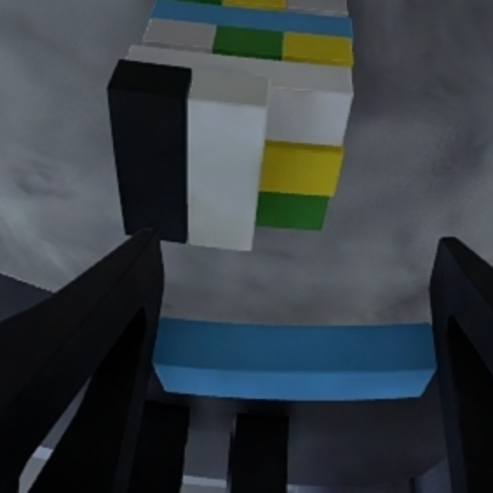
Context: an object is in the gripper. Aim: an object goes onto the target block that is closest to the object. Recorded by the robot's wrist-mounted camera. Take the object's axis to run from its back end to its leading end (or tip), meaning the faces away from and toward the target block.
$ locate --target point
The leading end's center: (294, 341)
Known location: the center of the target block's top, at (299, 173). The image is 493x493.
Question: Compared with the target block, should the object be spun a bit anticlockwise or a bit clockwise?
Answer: clockwise

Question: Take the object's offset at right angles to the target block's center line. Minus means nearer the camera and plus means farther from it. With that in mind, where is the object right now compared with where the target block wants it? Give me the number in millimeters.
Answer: +2 mm

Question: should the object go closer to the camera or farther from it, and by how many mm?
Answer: closer to the camera, 2 mm

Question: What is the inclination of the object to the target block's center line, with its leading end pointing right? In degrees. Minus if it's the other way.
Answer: 0.0
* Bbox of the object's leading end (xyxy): [159, 315, 431, 354]
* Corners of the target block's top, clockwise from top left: (260, 147), (345, 153), (335, 197), (256, 192)
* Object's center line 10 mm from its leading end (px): (293, 386)
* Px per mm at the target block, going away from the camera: 2.7
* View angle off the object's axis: 65.4 deg
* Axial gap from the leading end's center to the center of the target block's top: 45 mm
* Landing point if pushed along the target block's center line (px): (297, 179)
